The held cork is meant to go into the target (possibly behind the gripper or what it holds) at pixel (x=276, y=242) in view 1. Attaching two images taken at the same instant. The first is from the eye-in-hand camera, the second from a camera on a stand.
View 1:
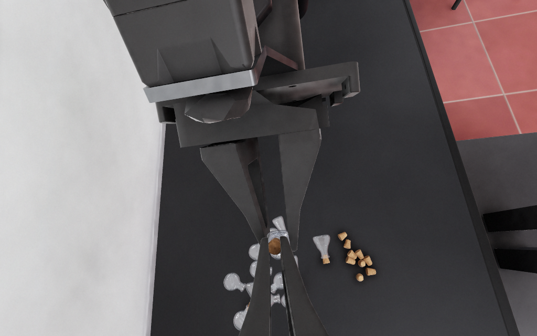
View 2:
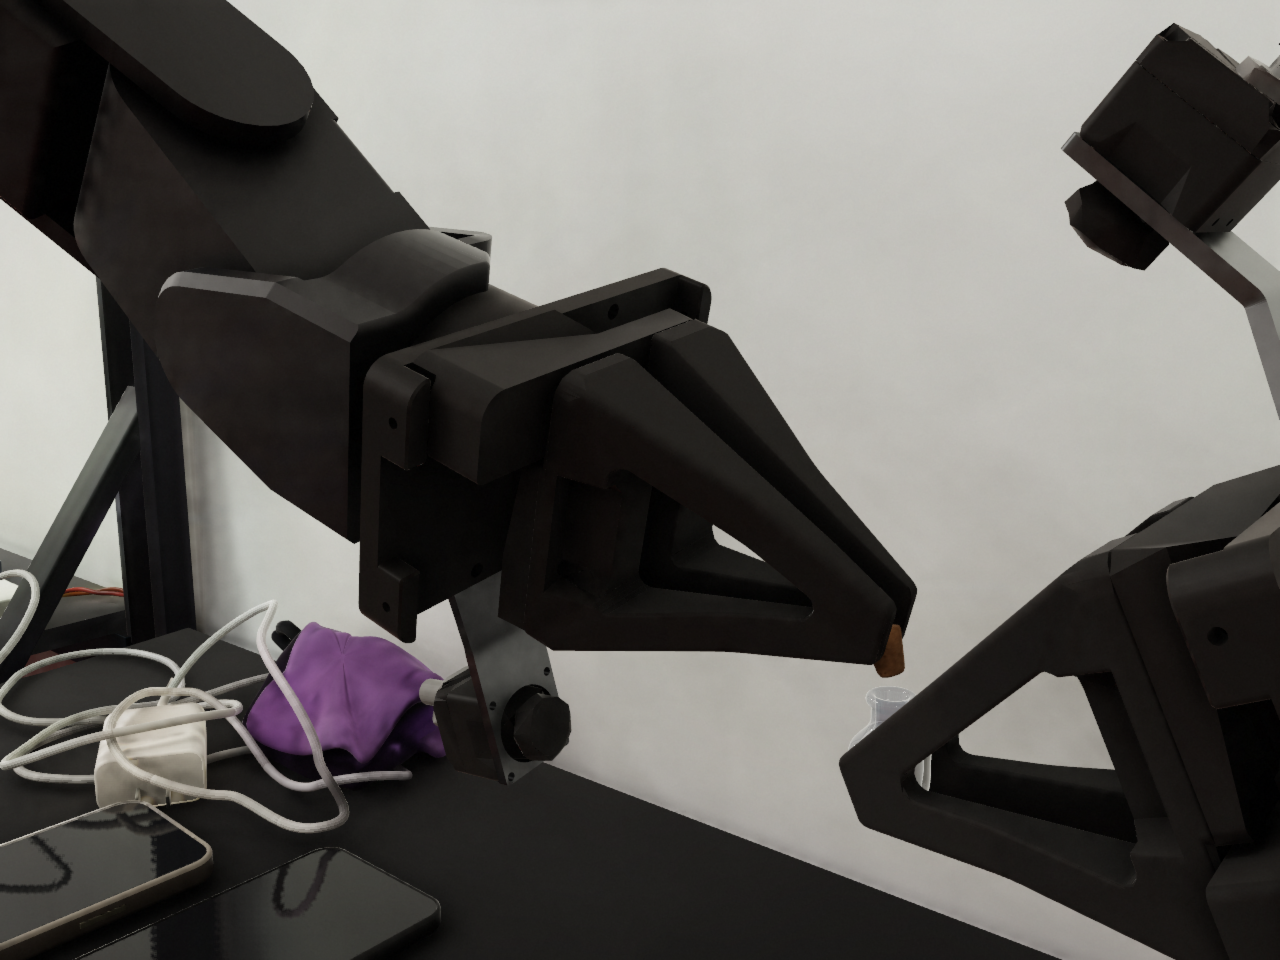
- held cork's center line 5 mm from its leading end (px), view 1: (275, 245)
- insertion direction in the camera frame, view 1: [0.17, 0.29, 0.94]
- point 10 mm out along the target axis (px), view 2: (894, 647)
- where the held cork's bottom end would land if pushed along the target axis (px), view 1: (277, 241)
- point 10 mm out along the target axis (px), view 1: (273, 242)
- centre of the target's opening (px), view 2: (891, 694)
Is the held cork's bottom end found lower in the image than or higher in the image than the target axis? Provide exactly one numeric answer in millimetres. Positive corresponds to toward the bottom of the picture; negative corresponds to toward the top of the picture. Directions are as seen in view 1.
-0.3
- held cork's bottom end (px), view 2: (892, 675)
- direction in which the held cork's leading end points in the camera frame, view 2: [0.25, 0.97, -0.04]
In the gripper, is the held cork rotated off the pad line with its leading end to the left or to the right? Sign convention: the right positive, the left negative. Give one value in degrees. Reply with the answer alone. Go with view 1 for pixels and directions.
10
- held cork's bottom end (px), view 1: (276, 241)
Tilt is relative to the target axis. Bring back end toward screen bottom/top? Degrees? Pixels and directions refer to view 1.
Toward screen top, 21°
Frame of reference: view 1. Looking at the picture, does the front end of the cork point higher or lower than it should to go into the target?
higher
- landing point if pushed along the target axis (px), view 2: (891, 695)
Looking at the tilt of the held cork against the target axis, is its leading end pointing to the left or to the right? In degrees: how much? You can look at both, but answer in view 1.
0 degrees
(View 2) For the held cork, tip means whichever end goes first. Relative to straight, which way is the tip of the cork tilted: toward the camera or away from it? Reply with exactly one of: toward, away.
toward
